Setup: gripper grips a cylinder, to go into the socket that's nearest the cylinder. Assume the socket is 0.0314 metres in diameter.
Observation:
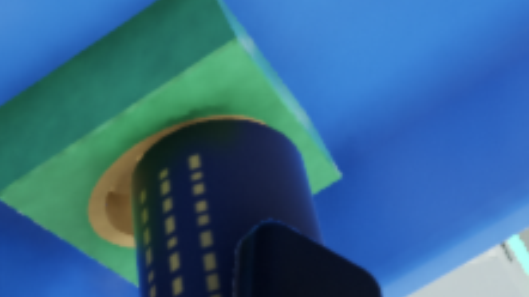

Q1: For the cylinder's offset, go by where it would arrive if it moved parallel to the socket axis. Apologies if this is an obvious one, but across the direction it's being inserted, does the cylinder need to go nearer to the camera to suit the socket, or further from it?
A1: further
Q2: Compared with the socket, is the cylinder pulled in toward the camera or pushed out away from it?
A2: Pulled in
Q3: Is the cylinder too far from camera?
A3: No
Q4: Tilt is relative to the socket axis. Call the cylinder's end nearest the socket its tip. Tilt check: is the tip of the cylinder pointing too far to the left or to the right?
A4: right
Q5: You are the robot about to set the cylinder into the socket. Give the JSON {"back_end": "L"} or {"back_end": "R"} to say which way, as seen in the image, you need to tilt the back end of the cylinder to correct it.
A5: {"back_end": "R"}
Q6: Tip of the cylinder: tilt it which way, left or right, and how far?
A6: 11° to the left
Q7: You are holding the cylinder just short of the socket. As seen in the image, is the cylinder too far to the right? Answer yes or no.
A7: Yes
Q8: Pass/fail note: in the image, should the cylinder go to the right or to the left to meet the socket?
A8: To the left
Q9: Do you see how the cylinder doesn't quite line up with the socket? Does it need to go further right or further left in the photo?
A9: It needs to go further left.
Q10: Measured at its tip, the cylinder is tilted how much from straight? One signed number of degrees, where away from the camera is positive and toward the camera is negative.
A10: +13°
